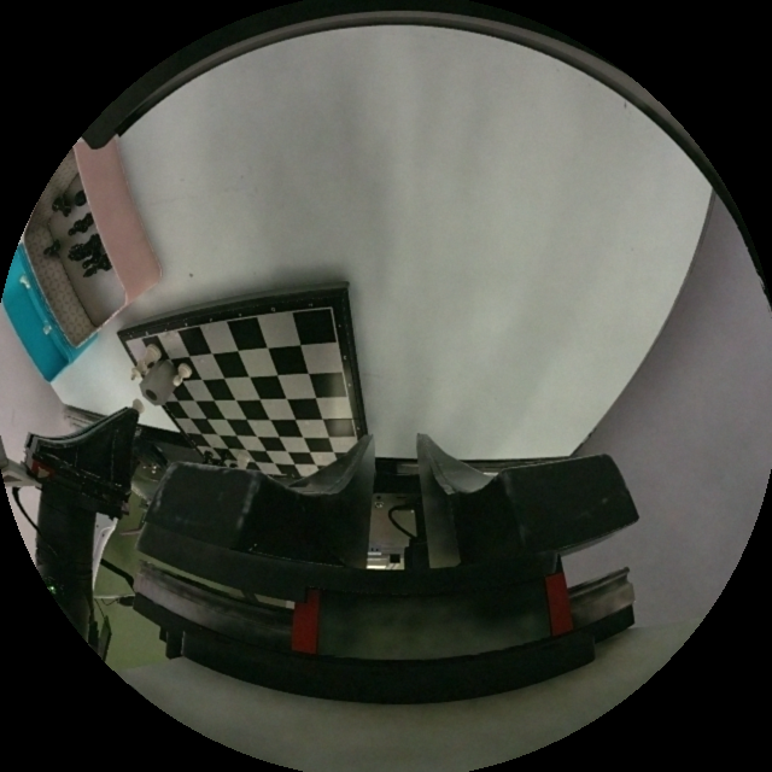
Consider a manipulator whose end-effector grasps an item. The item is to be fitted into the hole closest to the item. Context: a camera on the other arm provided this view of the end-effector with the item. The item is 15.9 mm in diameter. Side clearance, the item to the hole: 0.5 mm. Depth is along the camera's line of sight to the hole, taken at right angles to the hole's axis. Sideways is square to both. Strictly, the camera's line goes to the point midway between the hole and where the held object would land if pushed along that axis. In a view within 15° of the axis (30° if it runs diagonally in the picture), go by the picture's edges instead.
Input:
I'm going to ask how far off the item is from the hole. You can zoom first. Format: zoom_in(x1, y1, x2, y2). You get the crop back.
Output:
zoom_in(70, 340, 200, 470)
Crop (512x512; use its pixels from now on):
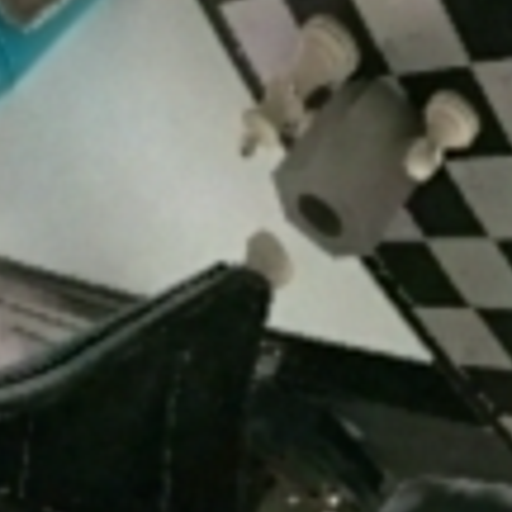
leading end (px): (275, 255)
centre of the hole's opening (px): (319, 215)
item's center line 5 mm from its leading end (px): (262, 265)
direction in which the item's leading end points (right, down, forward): [0.12, -0.45, 0.89]
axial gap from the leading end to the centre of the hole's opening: 18.1 mm
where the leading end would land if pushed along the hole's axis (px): (309, 206)
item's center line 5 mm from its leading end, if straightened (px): (266, 269)
